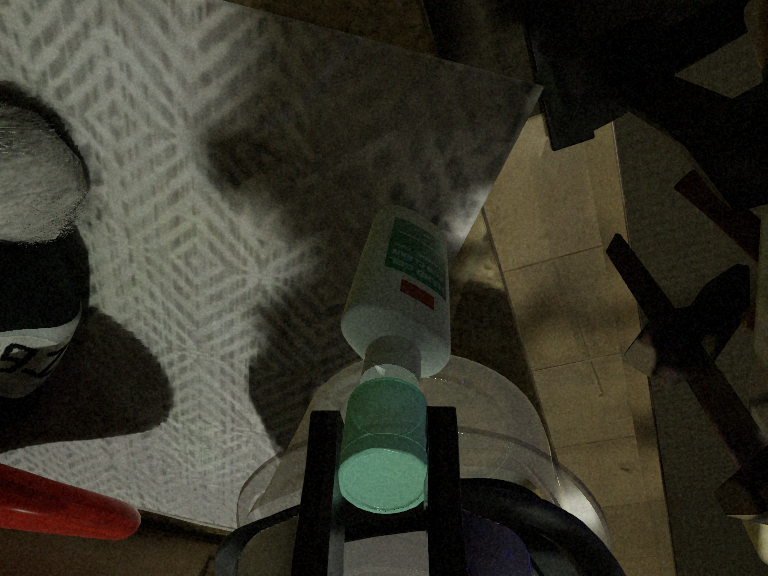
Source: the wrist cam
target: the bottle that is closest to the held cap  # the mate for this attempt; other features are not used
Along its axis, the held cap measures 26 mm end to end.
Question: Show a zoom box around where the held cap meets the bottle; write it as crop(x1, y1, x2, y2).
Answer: crop(290, 300, 500, 510)
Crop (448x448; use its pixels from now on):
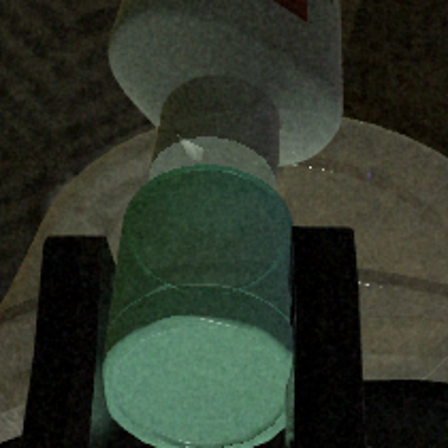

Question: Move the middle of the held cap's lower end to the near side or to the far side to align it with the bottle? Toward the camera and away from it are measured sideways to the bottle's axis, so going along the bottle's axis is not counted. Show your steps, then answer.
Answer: Leading end at [208, 230], bottle at [212, 185]
Gap along the axis ≈ 6.4 mm
Pushed straight on, it lands at [212, 195]
Its miss has a component of 9.6 px to the far side
Scale that way ≈ 5.3 px/mm
Offset = 9.6 / 5.3 = 1.8 mm
Final answer: Near side

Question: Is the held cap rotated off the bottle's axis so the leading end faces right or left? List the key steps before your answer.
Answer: Leading end at [208, 230]
20 mm back along its center line: [203, 351]
If it were straight, that would be at [191, 361]
The difference has a component of 10.1 px right
At about 8.76 px/mm, that's 10.1 / 8.76 = 1.2 mm
Its rear end leans asin(1.2 / 20) = 3° that way, so its leading end points left
Final answer: Left

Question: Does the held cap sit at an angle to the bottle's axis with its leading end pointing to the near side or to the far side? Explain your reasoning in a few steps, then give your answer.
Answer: Leading end at [208, 230]
20 mm back along its center line: [203, 351]
If it were straight, that would be at [191, 361]
The difference has a component of 10.4 px to the near side
At about 5.53 px/mm, that's 10.4 / 5.53 = 1.9 mm
Its rear end leans asin(1.9 / 20) = 5° that way, so its leading end points to the far side
Final answer: Far side
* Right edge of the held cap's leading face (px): [293, 238]
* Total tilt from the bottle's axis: 6 degrees
